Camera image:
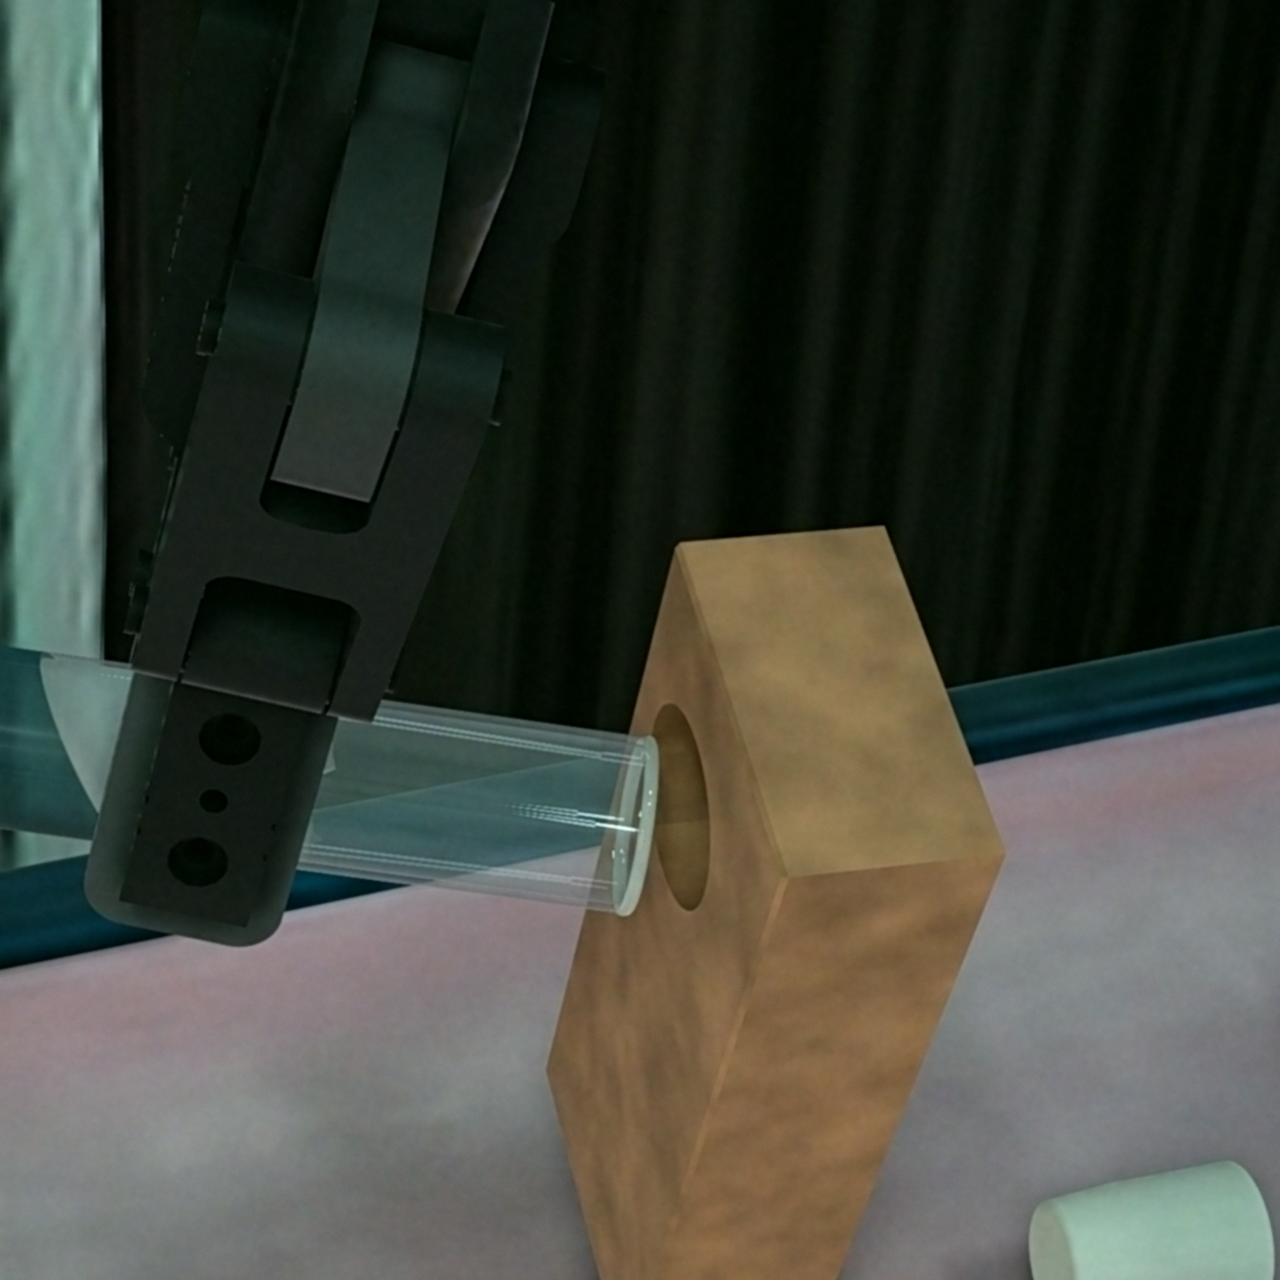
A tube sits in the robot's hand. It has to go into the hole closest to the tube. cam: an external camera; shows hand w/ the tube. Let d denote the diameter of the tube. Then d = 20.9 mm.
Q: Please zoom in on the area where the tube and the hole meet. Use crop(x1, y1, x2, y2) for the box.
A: crop(260, 560, 850, 1150)
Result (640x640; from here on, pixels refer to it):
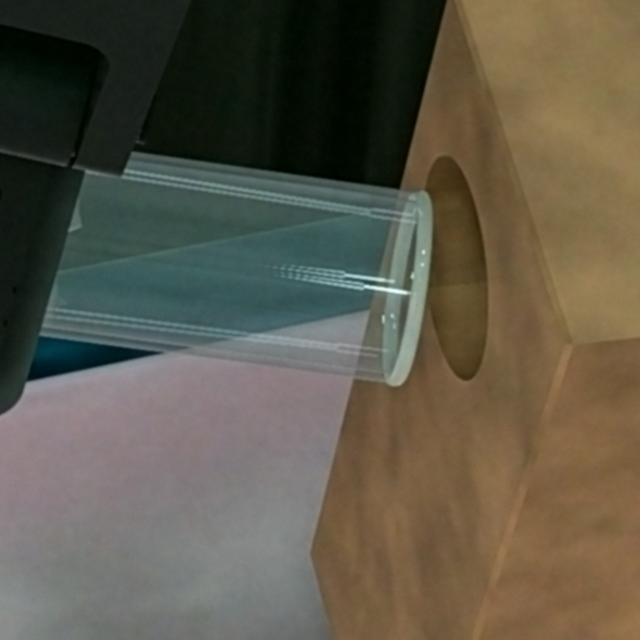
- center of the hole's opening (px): [454, 267]
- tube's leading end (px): [414, 288]
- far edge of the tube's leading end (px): [401, 293]
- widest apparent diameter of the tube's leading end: 198 px
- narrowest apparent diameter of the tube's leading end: 25 px
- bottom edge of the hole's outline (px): [466, 381]
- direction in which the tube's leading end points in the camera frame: [0.98, 0.14, 0.12]
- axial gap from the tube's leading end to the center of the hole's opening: 3.7 mm
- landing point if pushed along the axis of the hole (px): [448, 285]
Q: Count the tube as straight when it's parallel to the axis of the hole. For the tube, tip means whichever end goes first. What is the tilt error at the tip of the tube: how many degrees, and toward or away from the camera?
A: 8° toward the camera
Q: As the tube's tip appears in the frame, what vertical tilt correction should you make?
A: Tip tilted up
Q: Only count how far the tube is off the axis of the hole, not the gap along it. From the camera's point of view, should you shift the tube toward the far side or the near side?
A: The near side
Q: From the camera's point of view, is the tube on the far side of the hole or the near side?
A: The far side
